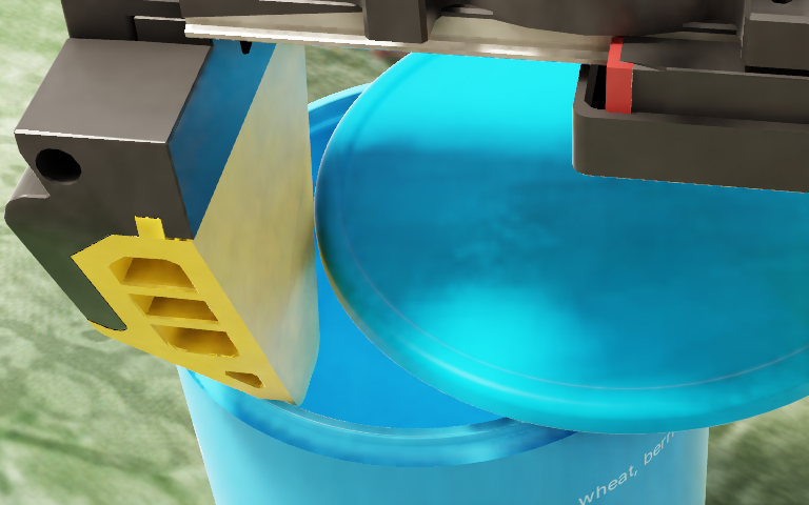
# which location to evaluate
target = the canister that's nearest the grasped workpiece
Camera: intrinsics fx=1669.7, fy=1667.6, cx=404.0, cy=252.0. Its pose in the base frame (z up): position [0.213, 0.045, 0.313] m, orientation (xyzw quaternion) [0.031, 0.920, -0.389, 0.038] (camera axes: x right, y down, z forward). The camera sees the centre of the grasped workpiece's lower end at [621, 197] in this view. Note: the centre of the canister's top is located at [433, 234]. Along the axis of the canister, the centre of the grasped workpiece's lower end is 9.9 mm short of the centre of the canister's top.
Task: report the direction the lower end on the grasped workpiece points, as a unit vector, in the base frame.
[0.01, 0.00, -1.00]
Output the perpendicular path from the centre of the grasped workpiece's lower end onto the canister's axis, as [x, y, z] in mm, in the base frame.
[31.6, -5.6, 0.0]
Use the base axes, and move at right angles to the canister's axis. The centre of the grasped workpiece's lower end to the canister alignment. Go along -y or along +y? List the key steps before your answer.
Move right ≈ -31.8 mm, along [-1.00, 0.04, 0.00]
Move farther from the camera ≈ 4.5 mm, along [-0.04, -1.00, 0.00]
y: -31.8 × 0.04 + 4.5 × -1.0 = -5.8 mm
Answer: -y
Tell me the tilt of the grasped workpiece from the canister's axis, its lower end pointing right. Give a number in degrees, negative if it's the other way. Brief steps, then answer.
Lower end at [621, 197]
10 mm back along its center line: [621, 151]
If it were straight, that would be at [621, 151]
The difference has a component of 0.6 px right
At about 6.3 px/mm, that's 0.6 / 6.3 = 0.1 mm
Its upper end leans asin(0.1 / 10) = 1° that way, so its lower end points left
Answer: -1
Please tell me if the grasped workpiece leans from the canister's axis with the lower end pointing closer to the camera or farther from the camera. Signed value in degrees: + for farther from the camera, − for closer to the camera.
0
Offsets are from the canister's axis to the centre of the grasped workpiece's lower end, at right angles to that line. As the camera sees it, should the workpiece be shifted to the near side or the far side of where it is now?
the far side
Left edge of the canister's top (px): [173, 250]
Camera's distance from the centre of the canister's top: 28.6 cm
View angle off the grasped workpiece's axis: 47°
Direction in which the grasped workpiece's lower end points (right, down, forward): [0.09, 0.71, 0.70]
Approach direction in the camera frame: [0.09, 0.71, 0.69]
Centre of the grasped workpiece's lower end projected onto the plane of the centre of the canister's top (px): [621, 240]
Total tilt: 1°
